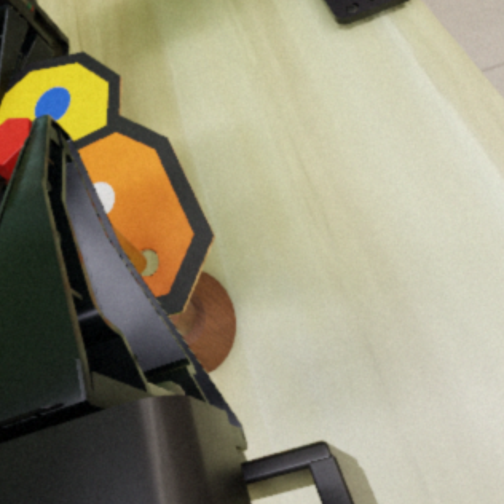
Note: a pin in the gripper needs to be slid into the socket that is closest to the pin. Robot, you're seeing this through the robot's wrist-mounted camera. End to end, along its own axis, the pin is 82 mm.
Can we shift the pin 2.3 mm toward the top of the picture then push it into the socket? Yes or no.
No. Swing the pin's tail end 9 degrees toward the bottom of the picture and 8 degrees nearer to the camera, pivoting on its leading end. Then make that move, and push it straight in.
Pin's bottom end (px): (138, 265)
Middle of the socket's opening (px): (146, 262)
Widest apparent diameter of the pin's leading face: 22 px
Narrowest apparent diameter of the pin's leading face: 18 px
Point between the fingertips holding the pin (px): (24, 145)
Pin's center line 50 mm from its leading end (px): (68, 199)
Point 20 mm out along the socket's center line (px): (124, 250)
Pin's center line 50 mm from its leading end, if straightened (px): (72, 230)
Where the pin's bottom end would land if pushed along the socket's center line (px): (142, 267)
